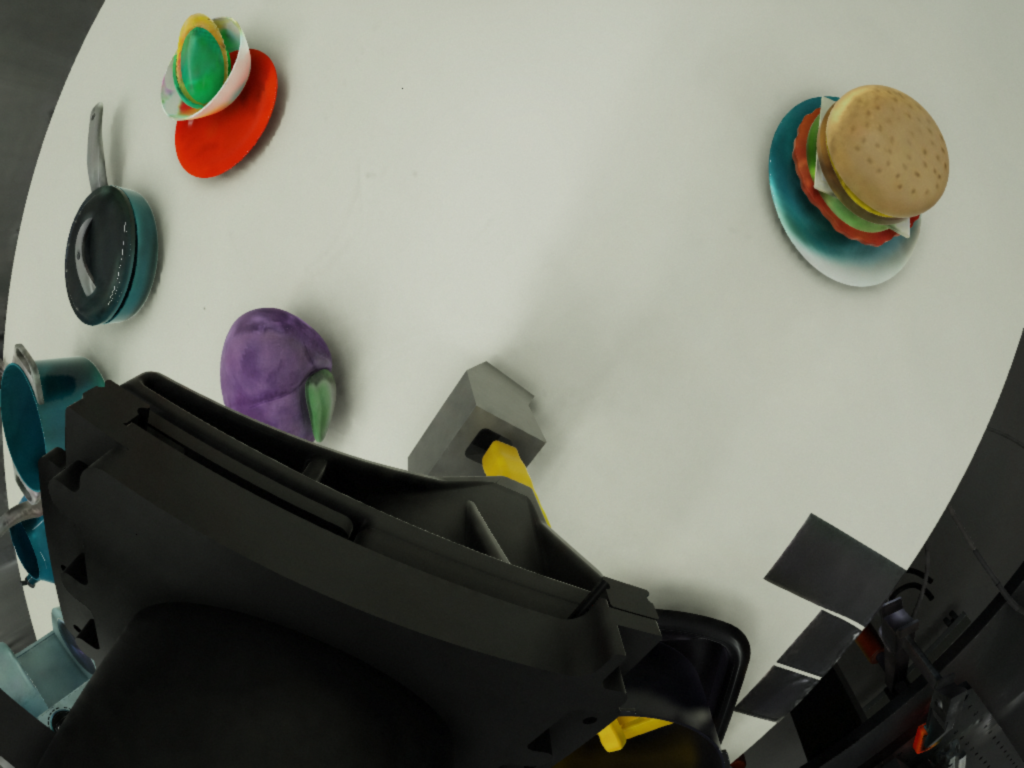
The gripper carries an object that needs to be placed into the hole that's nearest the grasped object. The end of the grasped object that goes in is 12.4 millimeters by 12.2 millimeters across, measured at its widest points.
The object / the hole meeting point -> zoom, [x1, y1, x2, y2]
[430, 380, 550, 500]
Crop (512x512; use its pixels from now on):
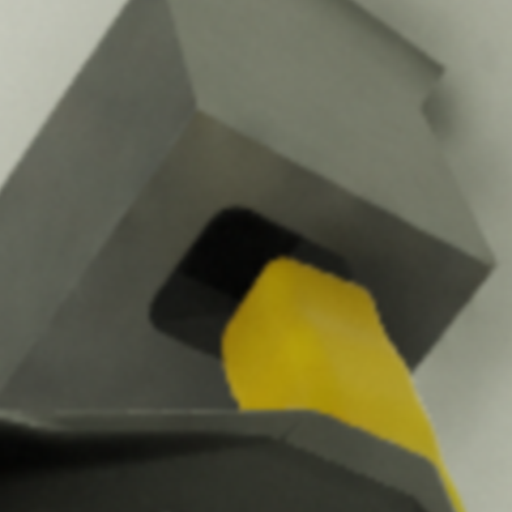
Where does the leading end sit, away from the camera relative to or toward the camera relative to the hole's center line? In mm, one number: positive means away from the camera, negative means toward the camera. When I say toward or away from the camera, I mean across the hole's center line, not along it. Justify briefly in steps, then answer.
Leading end at (292, 307), hole at (250, 294)
Gap along the axis ≈ 1.8 mm
Pushed straight in, it lands at (289, 297)
Its miss has a component of 14.2 px away from the camera
Scale that way ≈ 8.73 px/mm
Offset = 14.2 / 8.73 = 1.6 mm
Answer: 1.6
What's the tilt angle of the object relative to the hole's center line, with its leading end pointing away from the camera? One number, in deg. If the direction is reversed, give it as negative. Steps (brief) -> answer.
If it were straight, the object would be seen about 34° from end-on
It's seen about 34° from end-on
Its back end leans 34 - 34 = 0°
Answer: 0
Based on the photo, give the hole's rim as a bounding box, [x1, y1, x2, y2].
[136, 196, 363, 386]
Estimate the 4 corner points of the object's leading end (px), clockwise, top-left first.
(270, 243), (368, 282), (314, 367), (216, 331)
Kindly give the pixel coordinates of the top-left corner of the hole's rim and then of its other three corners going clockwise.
(226, 196), (363, 267), (272, 386), (136, 320)
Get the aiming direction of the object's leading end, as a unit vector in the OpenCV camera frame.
[-0.21, -0.41, 0.89]
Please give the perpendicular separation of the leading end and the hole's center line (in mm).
3.9 mm
